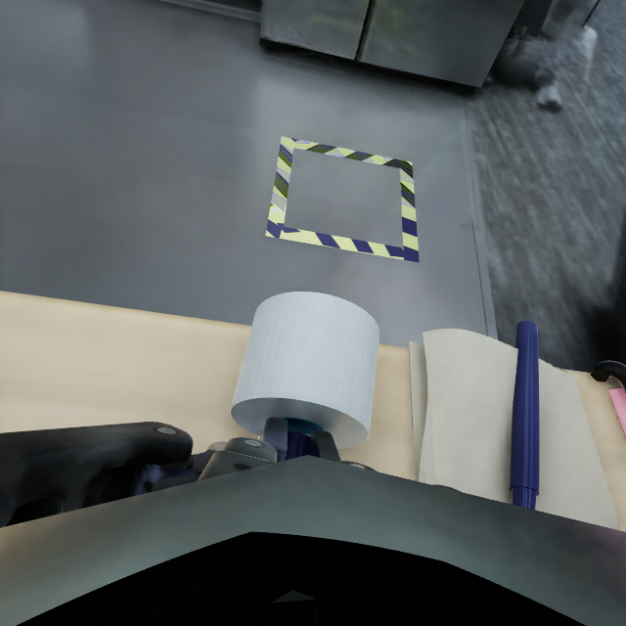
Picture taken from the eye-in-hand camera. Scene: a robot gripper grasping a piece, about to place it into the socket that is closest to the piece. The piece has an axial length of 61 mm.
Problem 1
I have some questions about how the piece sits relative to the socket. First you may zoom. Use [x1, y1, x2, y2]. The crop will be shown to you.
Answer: [230, 390, 330, 490]
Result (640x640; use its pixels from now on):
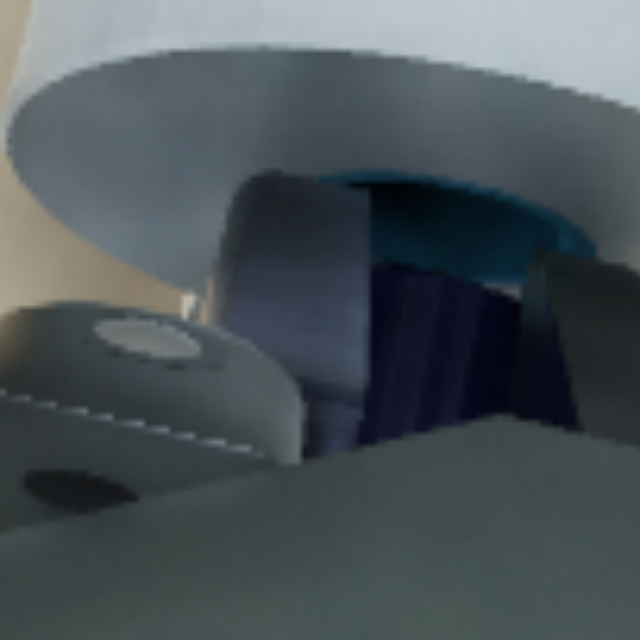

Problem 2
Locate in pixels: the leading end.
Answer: (429, 304)

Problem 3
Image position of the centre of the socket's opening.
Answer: (442, 230)

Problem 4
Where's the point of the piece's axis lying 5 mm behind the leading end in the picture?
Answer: (411, 404)

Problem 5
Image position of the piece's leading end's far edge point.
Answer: (423, 336)

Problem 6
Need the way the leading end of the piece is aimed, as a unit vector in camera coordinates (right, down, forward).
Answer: [0.16, -0.85, 0.50]

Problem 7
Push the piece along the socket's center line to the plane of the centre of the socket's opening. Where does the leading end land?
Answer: (439, 249)

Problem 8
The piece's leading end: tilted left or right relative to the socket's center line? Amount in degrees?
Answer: 0°

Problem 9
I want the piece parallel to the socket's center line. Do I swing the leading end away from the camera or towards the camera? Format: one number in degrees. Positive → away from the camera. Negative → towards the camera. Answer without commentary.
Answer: 2

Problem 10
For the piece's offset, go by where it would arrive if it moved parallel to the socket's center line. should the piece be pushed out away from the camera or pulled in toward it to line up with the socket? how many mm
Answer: pulled in toward the camera, 3 mm
